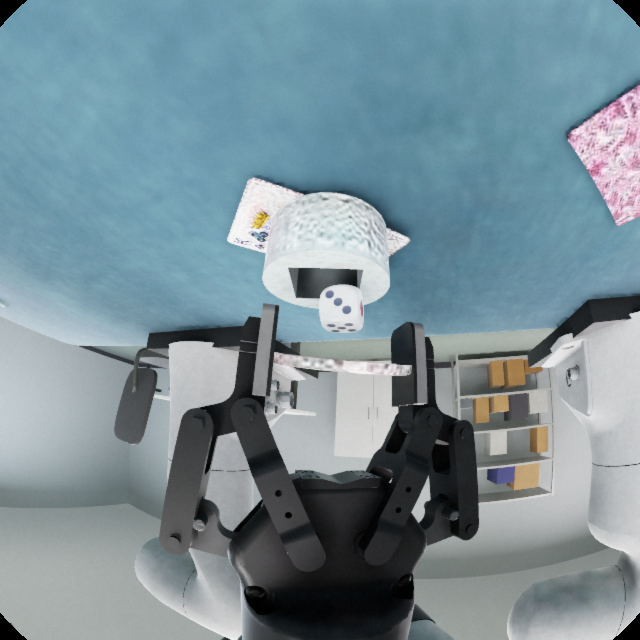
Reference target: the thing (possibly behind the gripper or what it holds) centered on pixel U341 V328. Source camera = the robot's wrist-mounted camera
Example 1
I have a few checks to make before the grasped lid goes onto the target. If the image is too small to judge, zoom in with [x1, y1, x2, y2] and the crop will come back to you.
[240, 260, 480, 500]
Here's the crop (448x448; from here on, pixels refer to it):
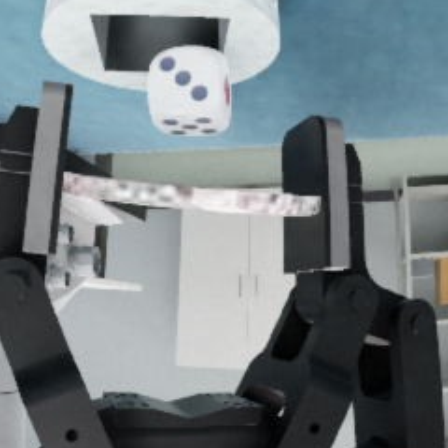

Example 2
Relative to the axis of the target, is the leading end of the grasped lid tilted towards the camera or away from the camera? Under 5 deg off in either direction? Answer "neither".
Towards

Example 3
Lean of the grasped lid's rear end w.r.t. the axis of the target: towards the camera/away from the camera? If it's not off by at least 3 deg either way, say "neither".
Away

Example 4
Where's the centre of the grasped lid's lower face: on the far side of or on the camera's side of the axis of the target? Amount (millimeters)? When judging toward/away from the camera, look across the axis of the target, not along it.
0.4 mm to the far side
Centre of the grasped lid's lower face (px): [189, 186]
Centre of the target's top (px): [190, 127]
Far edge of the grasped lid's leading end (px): [191, 185]
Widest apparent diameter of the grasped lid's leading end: 263 px
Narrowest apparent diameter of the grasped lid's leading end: 3 px
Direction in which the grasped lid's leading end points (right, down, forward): [0.10, -0.99, 0.12]
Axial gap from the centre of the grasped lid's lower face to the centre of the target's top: 14.0 mm
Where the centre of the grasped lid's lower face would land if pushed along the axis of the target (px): [191, 127]
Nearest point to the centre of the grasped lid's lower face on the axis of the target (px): [188, 185]
